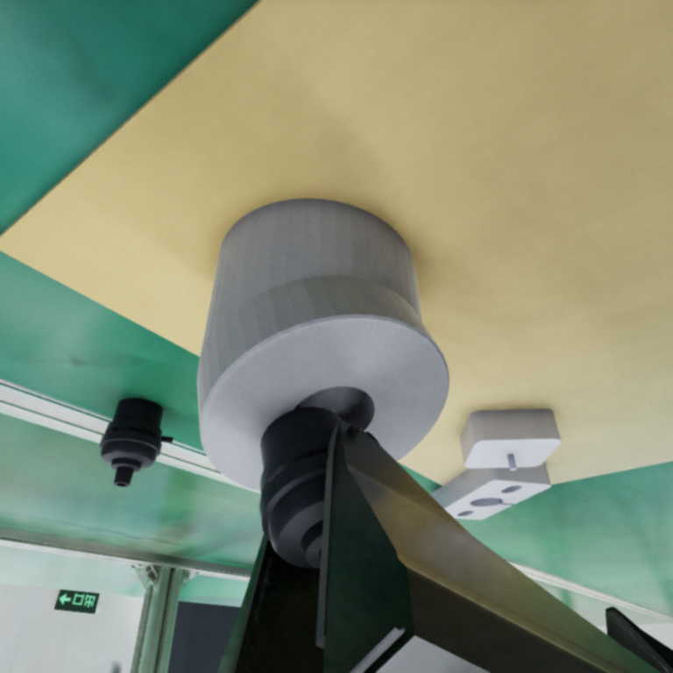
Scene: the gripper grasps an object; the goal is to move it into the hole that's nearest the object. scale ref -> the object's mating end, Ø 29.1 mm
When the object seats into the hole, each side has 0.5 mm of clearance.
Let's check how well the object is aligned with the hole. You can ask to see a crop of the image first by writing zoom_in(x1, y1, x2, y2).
zoom_in(210, 340, 430, 560)
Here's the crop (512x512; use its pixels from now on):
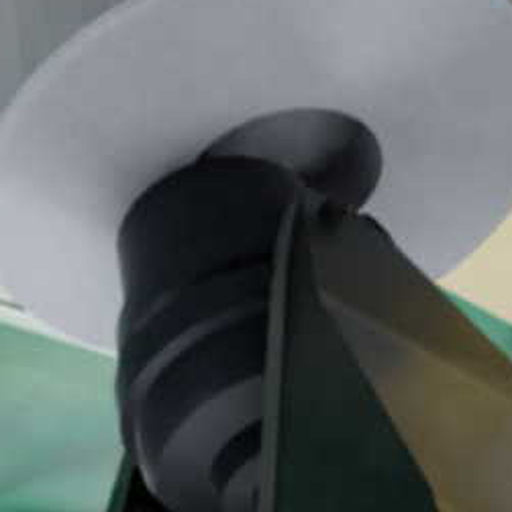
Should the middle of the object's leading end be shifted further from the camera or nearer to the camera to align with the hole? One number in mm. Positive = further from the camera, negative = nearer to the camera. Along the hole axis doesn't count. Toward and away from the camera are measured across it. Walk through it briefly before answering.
Leading end at (216, 233), hole at (282, 184)
Gap along the axis ≈ 3.5 mm
Pushed straight in, it lands at (211, 214)
Its miss has a component of 7.4 px further from the camera
Scale that way ≈ 4.46 px/mm
Offset = 7.4 / 4.46 = 1.7 mm
So: -1.7
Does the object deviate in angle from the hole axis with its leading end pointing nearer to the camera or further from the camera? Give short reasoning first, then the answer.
If it were straight, the object would be seen about 52° from end-on
It's seen about 46° from end-on
Its back end leans 52 - 46 = 6° nearer to the camera, so its leading end points further from the camera
So: further
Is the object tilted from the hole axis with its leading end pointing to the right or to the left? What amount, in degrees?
2 degrees left
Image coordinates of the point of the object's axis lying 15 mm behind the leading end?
(241, 314)
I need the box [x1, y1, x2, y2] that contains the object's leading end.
[116, 155, 313, 306]
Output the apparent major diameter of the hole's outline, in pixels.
210
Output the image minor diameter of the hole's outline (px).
135
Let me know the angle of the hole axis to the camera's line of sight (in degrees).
51
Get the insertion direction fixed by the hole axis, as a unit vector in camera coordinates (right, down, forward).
[-0.26, -0.61, 0.75]
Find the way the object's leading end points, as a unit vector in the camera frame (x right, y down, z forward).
[-0.27, -0.52, 0.81]
